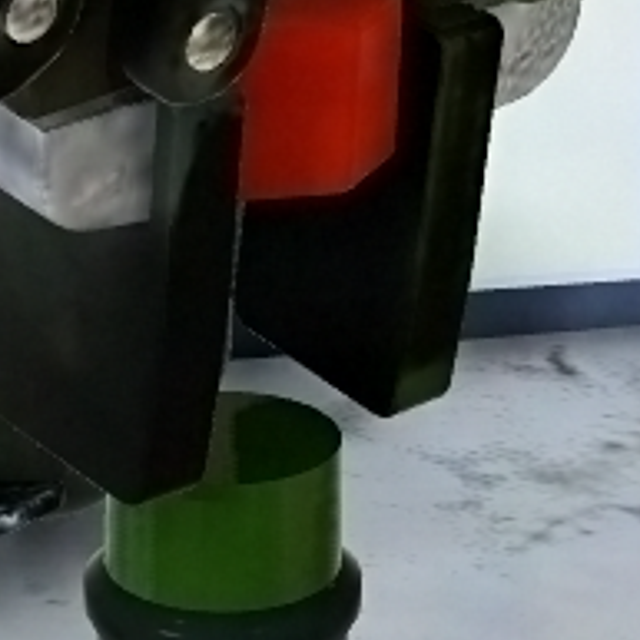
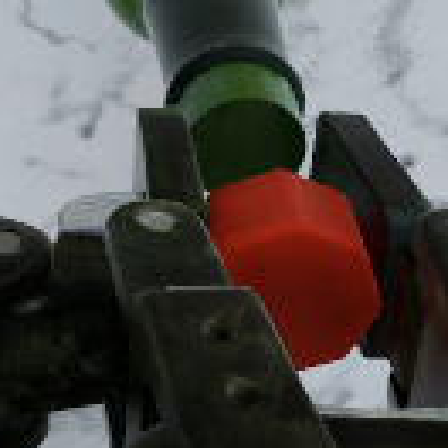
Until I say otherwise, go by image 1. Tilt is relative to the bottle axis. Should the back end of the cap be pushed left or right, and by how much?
Left, 4°

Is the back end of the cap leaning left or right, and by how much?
Right, 4°

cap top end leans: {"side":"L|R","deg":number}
{"side":"R","deg":4}

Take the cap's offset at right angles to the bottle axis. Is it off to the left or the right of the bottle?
right

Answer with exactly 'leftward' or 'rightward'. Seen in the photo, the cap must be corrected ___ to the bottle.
leftward

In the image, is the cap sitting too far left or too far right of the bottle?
Right

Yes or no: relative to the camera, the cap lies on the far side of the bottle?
No

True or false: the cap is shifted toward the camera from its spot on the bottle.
True

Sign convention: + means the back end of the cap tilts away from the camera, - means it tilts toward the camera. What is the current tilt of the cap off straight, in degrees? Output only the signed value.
-4
